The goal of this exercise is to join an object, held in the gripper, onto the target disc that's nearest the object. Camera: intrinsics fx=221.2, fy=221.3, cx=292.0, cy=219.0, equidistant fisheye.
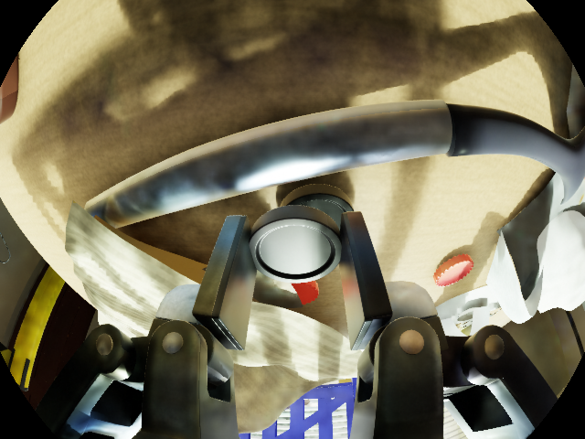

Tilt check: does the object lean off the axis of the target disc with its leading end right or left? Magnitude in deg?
0.3 degrees right

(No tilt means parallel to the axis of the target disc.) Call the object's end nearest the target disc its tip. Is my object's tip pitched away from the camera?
Yes.

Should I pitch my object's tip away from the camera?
No.

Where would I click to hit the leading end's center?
[295, 241]

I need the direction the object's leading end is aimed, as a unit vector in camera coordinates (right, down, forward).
[0.02, -0.62, 0.78]

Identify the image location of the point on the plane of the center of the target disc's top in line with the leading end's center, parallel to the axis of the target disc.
[295, 218]

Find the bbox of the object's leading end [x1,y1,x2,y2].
[250, 204, 340, 270]

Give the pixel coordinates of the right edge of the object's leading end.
[340, 239]

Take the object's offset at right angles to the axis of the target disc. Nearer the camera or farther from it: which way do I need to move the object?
Farther from it.

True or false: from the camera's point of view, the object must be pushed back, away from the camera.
True

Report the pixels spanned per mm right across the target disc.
2.5

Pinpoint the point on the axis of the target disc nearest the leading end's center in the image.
[319, 248]

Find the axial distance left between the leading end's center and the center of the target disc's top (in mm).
12.1

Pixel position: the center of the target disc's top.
[317, 225]

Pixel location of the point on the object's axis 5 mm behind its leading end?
[295, 252]
